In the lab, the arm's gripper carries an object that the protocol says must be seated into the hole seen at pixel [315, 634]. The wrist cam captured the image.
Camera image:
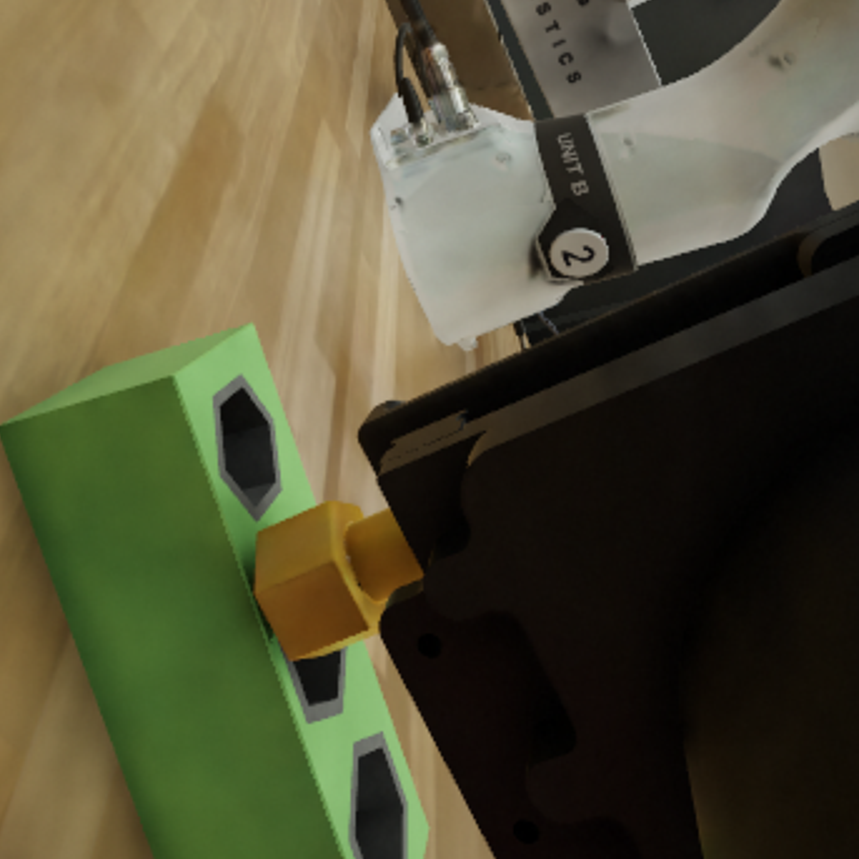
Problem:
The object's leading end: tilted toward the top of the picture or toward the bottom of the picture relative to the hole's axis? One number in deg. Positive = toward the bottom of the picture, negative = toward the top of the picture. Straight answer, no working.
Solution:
9

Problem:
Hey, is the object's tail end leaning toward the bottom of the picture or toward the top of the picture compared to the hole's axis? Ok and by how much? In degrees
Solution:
up, 9°
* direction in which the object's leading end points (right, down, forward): [-0.86, 0.45, 0.23]
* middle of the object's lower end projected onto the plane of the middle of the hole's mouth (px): (270, 597)

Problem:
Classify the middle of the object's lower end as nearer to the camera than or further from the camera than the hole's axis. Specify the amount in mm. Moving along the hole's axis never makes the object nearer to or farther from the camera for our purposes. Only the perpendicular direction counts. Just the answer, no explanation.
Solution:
nearer, 19.8 mm

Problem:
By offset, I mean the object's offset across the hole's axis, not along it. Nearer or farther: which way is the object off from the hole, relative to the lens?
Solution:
Nearer
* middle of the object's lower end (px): (288, 594)
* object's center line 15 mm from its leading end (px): (351, 568)
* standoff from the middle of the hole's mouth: 4.3 mm
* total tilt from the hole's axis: 10°
